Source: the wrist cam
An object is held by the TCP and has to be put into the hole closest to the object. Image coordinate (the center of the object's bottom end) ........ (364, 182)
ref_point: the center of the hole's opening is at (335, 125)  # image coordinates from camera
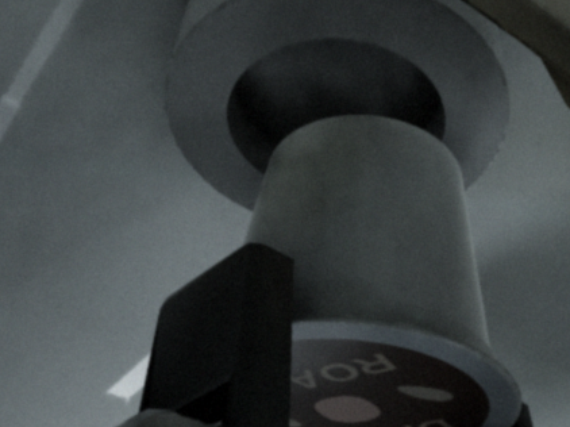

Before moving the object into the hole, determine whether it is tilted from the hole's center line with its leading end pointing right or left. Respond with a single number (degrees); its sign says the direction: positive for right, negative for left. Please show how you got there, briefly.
Leading end at (364, 182)
30 mm back along its center line: (354, 322)
If it were straight, that would be at (361, 318)
The difference has a component of 6.4 px left
At about 6.11 px/mm, that's 6.4 / 6.11 = 1.0 mm
Its tail end leans asin(1.0 / 30) = 2° that way, so its leading end points right
Answer: 2

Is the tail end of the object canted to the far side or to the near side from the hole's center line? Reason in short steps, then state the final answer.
If it were straight, the object would be seen about 48° from end-on
It's seen about 50° from end-on
Its tail end leans 50 - 48 = 2° to the far side, so its leading end points to the near side
Answer: far side

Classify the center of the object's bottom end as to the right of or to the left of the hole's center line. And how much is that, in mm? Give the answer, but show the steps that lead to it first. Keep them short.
Leading end at (364, 182), hole at (335, 125)
Gap along the axis ≈ 4.0 mm
Pushed straight in, it lands at (364, 166)
Its miss has a component of 30.3 px right
Scale that way ≈ 5.3 px/mm
Offset = 30.3 / 5.3 = 5.7 mm
Answer: right, 5.7 mm

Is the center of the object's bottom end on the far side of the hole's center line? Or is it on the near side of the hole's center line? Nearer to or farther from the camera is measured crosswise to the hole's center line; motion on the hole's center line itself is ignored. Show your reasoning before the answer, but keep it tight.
Leading end at (364, 182), hole at (335, 125)
Gap along the axis ≈ 4.0 mm
Pushed straight in, it lands at (364, 166)
Its miss has a component of 39.8 px to the far side
Scale that way ≈ 3.74 px/mm
Offset = 39.8 / 3.74 = 10.6 mm
Answer: far side
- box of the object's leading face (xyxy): [267, 113, 462, 238]
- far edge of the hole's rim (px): (334, 197)
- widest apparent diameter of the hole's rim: 219 px
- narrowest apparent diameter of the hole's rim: 157 px
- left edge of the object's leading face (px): (267, 175)
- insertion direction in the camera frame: [0.04, -0.74, 0.67]
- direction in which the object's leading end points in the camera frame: [0.07, -0.76, 0.64]
